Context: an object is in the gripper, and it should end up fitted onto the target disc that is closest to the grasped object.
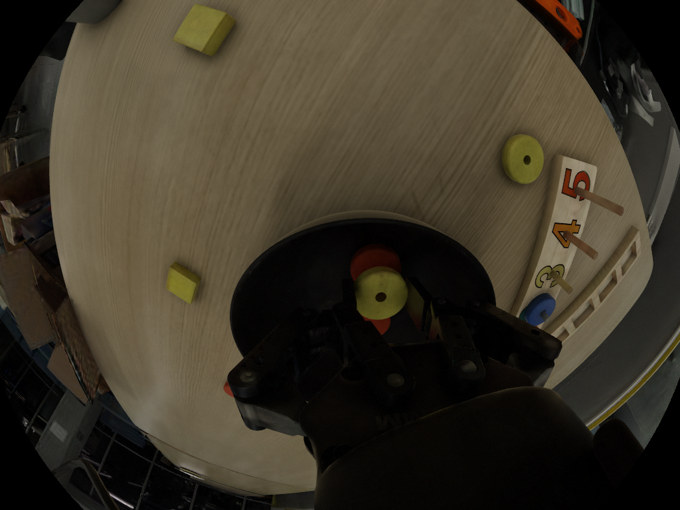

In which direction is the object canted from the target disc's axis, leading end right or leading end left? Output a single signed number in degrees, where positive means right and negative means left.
-6
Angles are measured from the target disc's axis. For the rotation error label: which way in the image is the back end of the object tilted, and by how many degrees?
Right, 6°
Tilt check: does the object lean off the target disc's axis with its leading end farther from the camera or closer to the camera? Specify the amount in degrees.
farther, 7 degrees
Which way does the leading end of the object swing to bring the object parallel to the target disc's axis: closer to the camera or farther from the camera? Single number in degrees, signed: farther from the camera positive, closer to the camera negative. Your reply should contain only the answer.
-7
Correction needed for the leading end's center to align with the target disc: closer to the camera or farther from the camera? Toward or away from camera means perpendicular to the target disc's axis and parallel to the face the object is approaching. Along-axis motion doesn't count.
closer
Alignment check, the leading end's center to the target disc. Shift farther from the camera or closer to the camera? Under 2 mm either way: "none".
closer
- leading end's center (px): x=378, y=290
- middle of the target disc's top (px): x=376, y=271
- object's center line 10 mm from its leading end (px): x=381, y=297
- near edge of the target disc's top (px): x=372, y=249
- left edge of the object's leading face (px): x=351, y=295
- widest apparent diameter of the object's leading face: 54 px
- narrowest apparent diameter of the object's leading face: 45 px
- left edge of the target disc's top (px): x=351, y=275
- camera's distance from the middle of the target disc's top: 18.0 cm
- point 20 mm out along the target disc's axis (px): x=379, y=288
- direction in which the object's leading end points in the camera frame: [-0.04, -0.35, 0.93]
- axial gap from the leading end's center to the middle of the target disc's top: 13 mm
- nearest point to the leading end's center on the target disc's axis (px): x=378, y=282
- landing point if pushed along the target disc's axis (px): x=376, y=279
